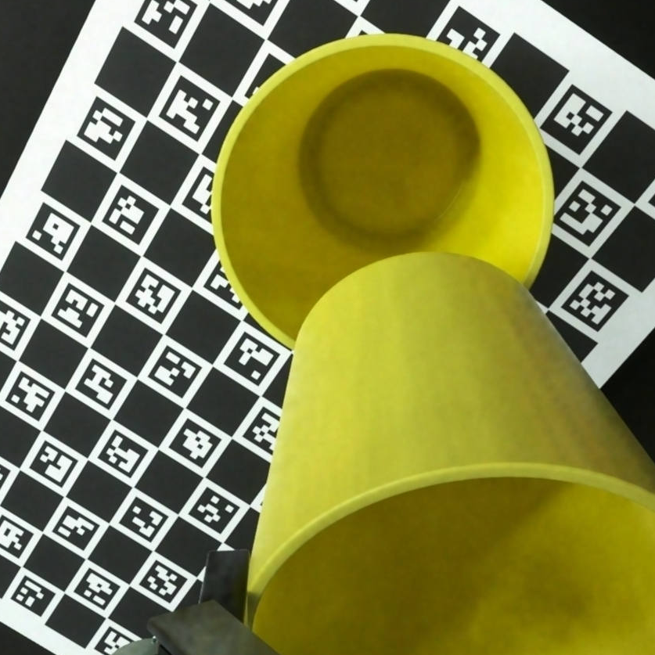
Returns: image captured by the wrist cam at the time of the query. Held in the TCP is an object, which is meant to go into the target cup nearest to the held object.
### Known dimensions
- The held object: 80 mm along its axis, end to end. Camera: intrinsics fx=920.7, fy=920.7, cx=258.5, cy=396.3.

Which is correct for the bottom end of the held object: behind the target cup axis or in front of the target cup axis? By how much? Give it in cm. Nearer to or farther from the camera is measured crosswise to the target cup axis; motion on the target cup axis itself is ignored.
3.0 cm behind
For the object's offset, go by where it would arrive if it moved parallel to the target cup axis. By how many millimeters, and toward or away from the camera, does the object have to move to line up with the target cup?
30 mm toward the camera.
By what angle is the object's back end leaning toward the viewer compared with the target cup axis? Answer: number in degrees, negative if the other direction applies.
-14.0
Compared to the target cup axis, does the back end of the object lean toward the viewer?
no
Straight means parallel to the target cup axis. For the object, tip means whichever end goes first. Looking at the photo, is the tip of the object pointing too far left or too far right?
It's pointing too far left.
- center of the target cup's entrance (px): (377, 216)
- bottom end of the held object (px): (418, 358)
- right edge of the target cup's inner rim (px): (542, 225)
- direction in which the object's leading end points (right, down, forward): [0.02, -0.61, 0.79]
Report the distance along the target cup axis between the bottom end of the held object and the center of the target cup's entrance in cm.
Unclear when looking along the axis: about 0 to 1.3 cm. A side view would help.
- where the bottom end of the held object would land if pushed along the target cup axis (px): (418, 344)
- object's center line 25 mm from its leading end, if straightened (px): (417, 402)
